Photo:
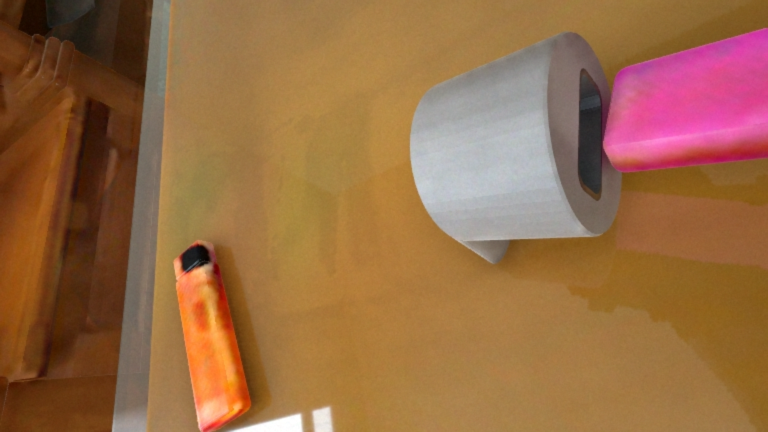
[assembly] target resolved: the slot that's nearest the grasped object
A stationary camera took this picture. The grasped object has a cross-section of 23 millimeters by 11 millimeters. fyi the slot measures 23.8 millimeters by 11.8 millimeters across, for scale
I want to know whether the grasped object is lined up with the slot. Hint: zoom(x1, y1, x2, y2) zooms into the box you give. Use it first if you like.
zoom(478, 0, 768, 290)
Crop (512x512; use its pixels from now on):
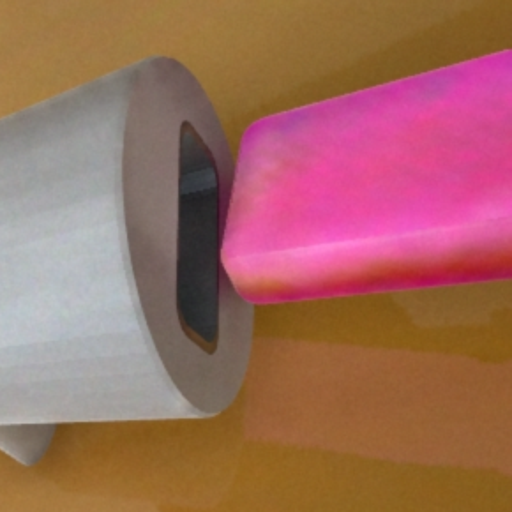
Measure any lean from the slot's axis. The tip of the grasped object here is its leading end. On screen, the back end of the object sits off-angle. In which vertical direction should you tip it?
Up
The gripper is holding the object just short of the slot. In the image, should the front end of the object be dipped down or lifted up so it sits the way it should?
down
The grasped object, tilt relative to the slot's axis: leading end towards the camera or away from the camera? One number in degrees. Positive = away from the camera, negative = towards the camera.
+1
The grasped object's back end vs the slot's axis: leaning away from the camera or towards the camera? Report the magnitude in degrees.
1° towards
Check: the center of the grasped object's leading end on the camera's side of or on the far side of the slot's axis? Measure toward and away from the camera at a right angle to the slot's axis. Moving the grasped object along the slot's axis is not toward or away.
far side
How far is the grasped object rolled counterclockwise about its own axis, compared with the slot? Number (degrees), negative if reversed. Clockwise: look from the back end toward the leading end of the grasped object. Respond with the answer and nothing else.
-15
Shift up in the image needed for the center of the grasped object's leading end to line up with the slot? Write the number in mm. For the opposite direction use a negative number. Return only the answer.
-1.7
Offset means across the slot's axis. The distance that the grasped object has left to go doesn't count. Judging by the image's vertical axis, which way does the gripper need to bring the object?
Down
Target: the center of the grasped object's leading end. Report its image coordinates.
[238, 214]
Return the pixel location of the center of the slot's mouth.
[199, 237]
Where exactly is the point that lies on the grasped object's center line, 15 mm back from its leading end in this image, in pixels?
[395, 184]
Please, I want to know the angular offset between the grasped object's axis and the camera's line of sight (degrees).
75
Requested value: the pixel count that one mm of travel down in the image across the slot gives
8.7
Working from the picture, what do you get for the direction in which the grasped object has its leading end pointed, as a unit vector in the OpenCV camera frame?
[-0.68, 0.03, 0.73]
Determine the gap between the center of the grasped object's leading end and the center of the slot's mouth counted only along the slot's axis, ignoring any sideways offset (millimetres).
1.9
